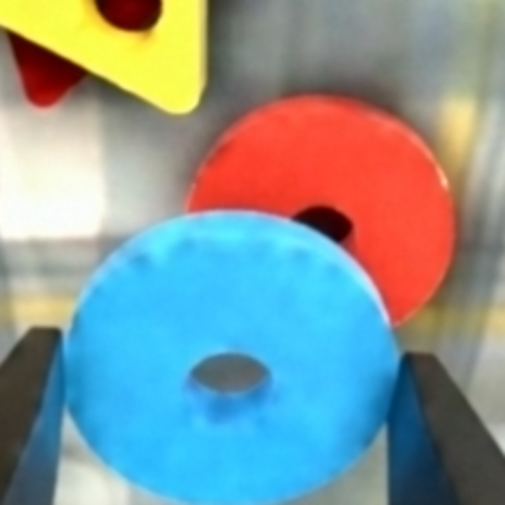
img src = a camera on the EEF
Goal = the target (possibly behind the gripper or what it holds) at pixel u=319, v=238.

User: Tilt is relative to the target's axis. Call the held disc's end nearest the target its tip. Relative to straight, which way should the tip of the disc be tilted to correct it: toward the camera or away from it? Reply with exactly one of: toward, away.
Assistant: toward
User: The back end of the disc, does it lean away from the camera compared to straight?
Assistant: No
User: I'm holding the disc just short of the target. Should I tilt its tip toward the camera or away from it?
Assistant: Toward the camera.
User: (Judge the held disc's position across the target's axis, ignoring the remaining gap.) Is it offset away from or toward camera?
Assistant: Away
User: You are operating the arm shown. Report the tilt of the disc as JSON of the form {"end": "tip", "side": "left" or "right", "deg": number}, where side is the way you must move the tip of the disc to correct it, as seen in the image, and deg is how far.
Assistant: {"end": "tip", "side": "right", "deg": 5.4}
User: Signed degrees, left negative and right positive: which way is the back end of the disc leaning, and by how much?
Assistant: +5.4°
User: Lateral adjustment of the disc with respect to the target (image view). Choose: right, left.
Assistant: Right
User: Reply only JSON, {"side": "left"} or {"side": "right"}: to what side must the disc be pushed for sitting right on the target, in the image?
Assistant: {"side": "right"}
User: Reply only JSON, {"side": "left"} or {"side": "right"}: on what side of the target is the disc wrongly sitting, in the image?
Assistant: {"side": "left"}
